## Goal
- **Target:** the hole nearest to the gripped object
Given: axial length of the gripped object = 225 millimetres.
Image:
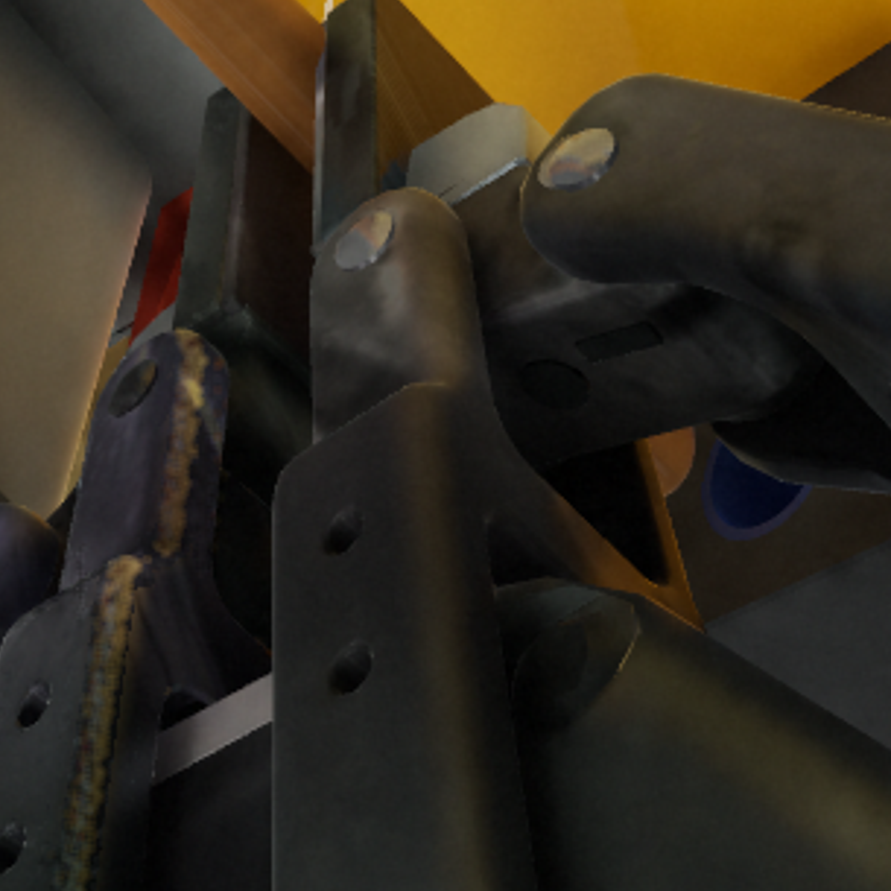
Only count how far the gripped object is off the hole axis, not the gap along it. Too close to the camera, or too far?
Too close.

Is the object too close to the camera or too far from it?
Too close

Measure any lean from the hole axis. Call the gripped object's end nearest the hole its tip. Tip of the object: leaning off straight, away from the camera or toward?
Away

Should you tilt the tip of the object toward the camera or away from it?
toward

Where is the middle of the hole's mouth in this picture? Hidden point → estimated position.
(764, 457)

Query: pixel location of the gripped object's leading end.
(672, 466)

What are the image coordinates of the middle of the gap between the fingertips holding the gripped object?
(357, 108)

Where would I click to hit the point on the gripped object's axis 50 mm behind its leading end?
(374, 166)

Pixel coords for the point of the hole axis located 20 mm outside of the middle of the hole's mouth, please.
(643, 349)

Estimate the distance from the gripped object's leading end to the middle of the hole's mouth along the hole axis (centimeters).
1.46 cm
